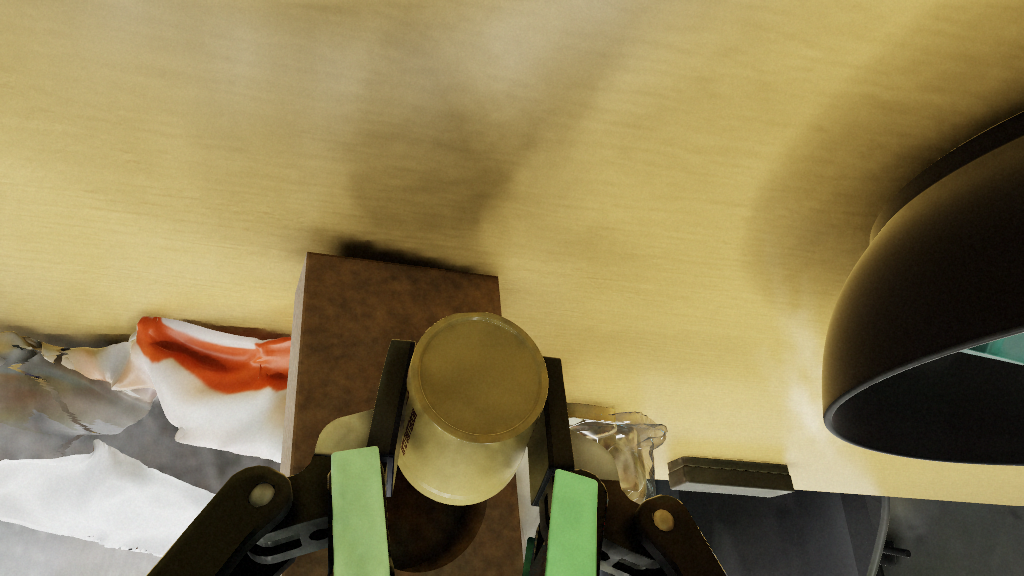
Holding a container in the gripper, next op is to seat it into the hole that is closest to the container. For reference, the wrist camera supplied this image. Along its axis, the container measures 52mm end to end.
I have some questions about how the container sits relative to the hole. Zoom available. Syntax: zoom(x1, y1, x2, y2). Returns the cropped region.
zoom(210, 186, 600, 576)
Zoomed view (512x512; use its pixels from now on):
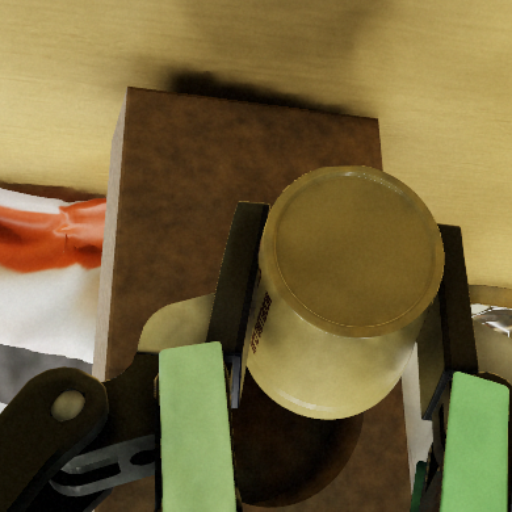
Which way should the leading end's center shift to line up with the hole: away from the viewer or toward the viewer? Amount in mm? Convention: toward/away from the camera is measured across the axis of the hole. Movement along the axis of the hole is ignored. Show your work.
Leading end at (326, 324), hole at (278, 395)
Gap along the axis ≈ 17.4 mm
Pushed straight in, it lands at (304, 334)
Its miss has a component of 42.5 px away from the viewer
Scale that way ≈ 3.54 px/mm
Offset = 42.5 / 3.54 = 12.0 mm
=> 12.0 mm toward
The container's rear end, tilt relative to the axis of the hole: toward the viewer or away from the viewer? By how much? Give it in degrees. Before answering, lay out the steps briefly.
Leading end at (326, 324)
50 mm back along its center line: (354, 242)
If it were straight, that would be at (417, 282)
The difference has a component of 40.4 px toward the viewer
At about 4.33 px/mm, that's 40.4 / 4.33 = 9.3 mm
Its rear end leans asin(9.3 / 50) = 11° that way, so its leading end points away from the viewer
=> 11° toward
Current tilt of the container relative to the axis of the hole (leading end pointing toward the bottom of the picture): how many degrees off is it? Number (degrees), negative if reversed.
13
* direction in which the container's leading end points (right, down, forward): [-0.20, 0.56, 0.81]
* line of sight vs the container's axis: 20°
